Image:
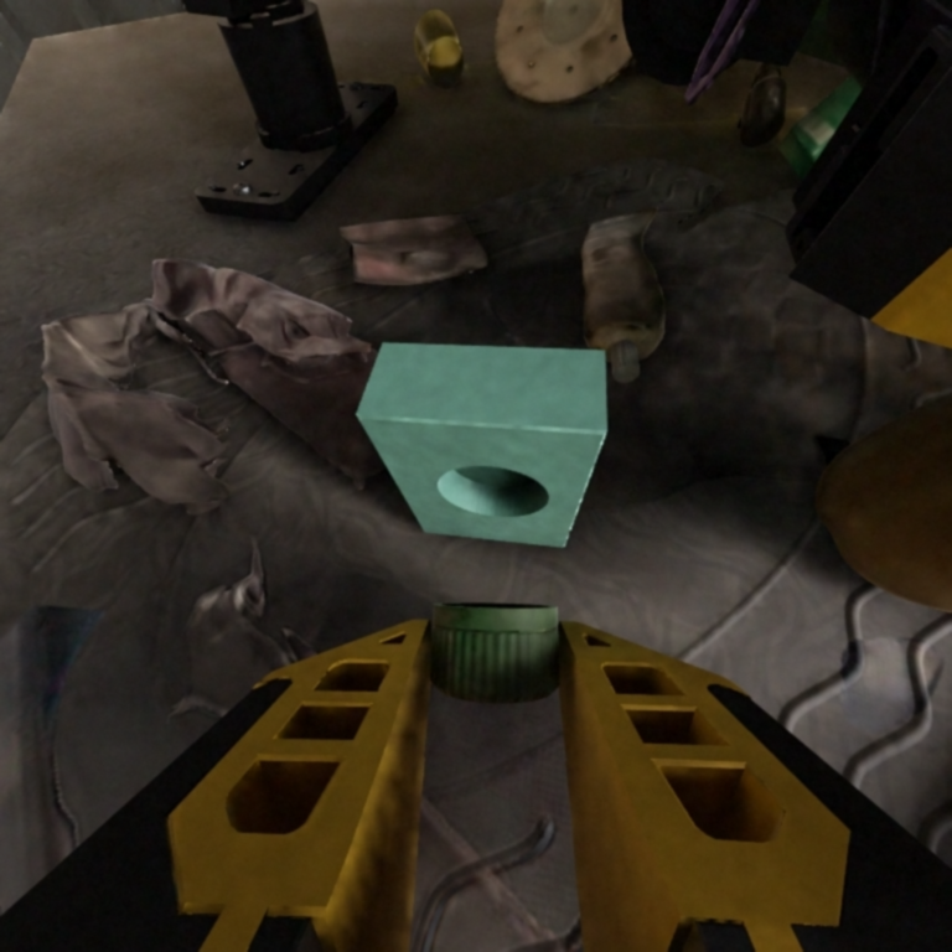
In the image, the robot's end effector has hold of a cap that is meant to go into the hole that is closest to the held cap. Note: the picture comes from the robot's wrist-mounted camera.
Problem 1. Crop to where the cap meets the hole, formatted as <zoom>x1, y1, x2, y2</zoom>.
<zoom>290, 460, 640, 810</zoom>
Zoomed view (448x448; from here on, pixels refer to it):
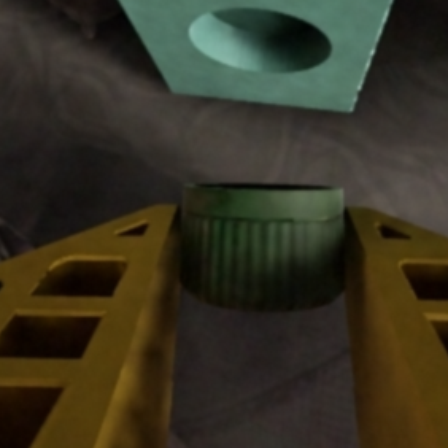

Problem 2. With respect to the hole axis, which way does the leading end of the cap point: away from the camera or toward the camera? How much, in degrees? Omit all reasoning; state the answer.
Toward, 12°

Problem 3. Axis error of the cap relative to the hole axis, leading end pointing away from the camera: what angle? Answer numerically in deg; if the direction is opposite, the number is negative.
-12

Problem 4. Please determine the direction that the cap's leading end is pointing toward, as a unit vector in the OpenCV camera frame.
[0.02, -0.96, 0.29]

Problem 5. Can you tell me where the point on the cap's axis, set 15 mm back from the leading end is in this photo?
[262, 277]

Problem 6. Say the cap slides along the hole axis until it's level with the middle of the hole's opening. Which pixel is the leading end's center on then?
[278, 46]

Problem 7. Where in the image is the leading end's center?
[262, 186]

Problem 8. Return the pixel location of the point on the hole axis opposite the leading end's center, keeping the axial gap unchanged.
[240, 183]

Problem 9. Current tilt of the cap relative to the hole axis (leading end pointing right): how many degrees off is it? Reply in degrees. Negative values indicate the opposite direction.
-7

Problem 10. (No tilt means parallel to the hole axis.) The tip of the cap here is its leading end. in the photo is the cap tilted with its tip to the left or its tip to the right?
left

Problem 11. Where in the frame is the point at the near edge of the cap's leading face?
[266, 190]

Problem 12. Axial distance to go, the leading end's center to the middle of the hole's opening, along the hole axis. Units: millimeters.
28.6 mm

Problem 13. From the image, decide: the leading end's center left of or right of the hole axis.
Right

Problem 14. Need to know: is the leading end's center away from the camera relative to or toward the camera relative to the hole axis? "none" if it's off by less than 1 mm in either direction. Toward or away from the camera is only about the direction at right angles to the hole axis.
none

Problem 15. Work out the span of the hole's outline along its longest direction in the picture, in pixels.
144 px

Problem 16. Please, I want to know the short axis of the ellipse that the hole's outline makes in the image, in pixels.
62 px
